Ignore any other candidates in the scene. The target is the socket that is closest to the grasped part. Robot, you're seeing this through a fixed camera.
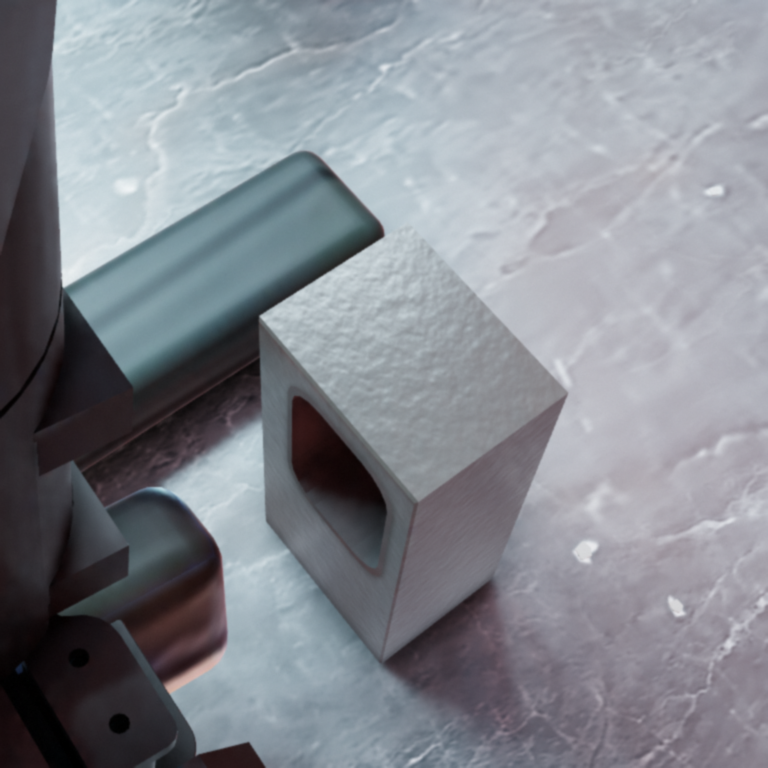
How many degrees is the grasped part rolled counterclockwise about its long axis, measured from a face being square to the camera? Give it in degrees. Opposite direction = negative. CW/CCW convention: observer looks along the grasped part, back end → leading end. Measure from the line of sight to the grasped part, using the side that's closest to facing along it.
32
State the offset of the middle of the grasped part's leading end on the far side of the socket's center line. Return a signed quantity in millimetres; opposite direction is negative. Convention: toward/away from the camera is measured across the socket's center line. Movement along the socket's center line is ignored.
9.2
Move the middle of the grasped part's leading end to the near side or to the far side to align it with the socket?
near side
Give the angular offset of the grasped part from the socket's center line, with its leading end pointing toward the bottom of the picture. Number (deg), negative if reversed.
6
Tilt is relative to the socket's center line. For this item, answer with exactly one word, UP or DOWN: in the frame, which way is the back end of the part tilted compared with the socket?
UP
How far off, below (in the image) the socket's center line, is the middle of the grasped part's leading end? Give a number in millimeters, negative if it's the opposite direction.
-2.2
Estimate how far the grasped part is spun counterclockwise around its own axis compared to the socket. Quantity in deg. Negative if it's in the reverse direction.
13
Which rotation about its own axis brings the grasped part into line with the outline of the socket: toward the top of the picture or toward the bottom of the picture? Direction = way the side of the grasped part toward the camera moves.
down
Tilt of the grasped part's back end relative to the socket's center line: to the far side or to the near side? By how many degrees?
6° to the near side
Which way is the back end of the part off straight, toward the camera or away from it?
Toward the camera, by 6°.
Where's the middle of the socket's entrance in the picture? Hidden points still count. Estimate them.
[336, 485]
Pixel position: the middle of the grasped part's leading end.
[205, 565]
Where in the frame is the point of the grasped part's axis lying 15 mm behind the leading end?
[145, 598]
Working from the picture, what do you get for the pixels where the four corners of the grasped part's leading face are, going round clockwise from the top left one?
[174, 481], [227, 546], [233, 644], [185, 581]
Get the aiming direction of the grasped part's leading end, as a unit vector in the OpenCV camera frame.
[0.80, -0.42, 0.43]
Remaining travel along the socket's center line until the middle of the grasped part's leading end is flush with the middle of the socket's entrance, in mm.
32.2 mm
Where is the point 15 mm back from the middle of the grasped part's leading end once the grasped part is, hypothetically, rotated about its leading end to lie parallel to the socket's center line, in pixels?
[147, 605]
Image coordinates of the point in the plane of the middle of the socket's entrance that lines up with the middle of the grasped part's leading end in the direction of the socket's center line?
[321, 483]
